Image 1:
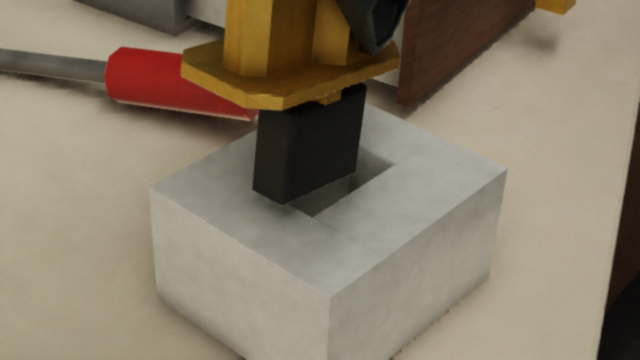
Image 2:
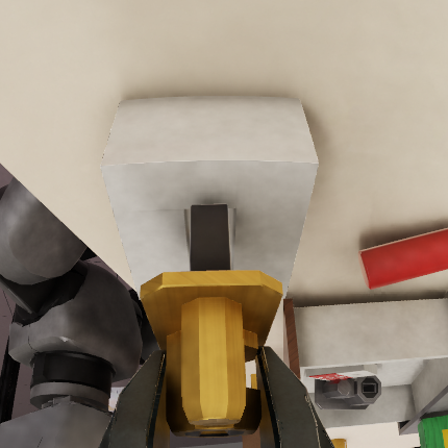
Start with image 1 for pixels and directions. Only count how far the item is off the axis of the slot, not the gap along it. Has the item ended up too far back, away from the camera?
No
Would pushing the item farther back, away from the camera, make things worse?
No
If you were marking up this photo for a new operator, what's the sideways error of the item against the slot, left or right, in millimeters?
Left, 6.5 mm
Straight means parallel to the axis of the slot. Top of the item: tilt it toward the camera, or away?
Toward
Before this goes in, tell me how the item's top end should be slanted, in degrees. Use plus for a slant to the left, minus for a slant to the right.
+4°
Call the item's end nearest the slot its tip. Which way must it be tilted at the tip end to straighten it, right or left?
right
